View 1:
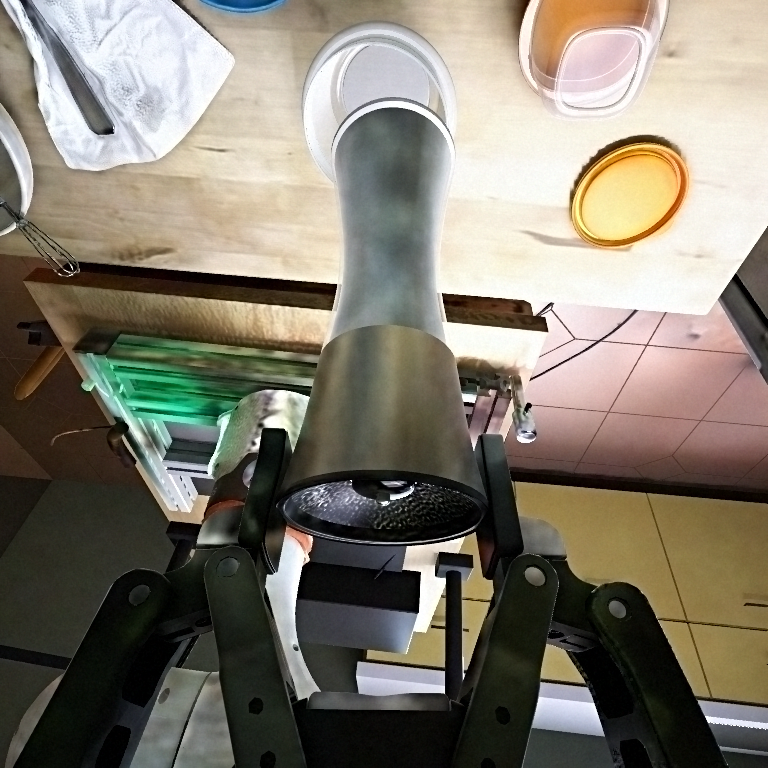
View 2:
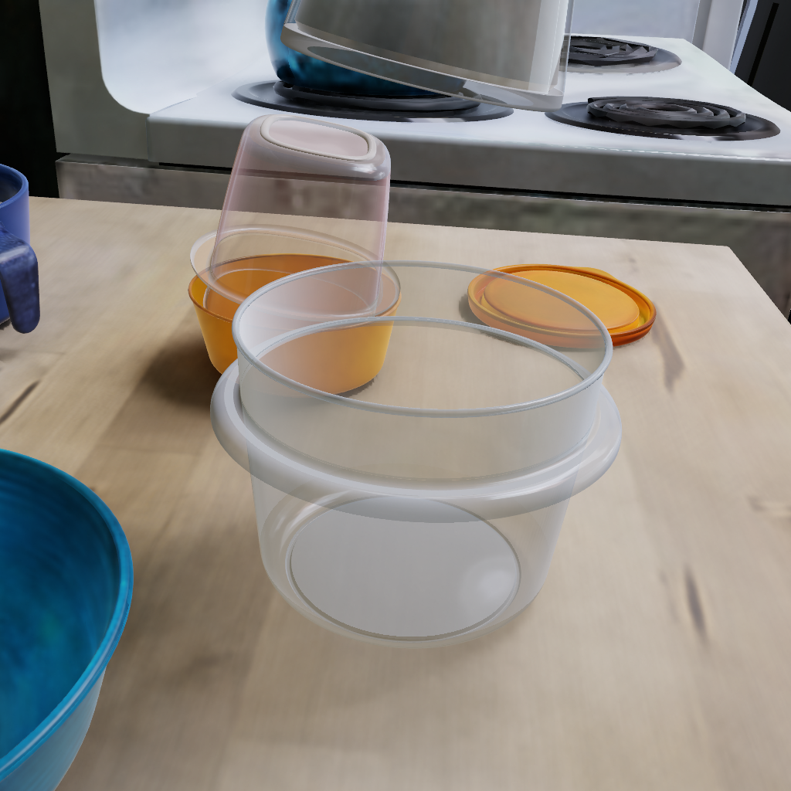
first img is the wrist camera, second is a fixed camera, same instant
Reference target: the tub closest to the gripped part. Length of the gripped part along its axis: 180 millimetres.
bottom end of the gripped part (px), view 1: (393, 161)
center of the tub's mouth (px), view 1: (374, 131)
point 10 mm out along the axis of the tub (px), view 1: (372, 137)
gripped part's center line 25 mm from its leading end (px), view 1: (392, 192)
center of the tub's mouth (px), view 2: (422, 323)
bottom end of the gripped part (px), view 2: (421, 75)
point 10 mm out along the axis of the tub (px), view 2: (425, 282)
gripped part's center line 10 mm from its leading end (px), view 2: (432, 27)
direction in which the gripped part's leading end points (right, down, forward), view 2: [-0.22, 0.89, 0.39]
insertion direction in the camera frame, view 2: [-0.05, 0.88, 0.46]
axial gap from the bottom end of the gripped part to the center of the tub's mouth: 51.9 mm
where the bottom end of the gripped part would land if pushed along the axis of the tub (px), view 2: (407, 298)
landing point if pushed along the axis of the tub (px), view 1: (400, 125)

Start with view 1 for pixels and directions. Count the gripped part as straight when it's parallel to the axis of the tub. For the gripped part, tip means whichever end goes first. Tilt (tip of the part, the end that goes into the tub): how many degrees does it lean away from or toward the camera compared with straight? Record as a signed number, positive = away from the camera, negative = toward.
-8°

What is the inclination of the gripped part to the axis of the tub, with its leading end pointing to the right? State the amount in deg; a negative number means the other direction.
-6

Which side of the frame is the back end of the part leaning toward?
Right

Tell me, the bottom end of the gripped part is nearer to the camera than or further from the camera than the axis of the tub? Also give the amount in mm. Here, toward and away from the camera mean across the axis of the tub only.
7.6 mm nearer

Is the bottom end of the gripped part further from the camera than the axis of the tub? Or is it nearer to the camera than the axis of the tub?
nearer
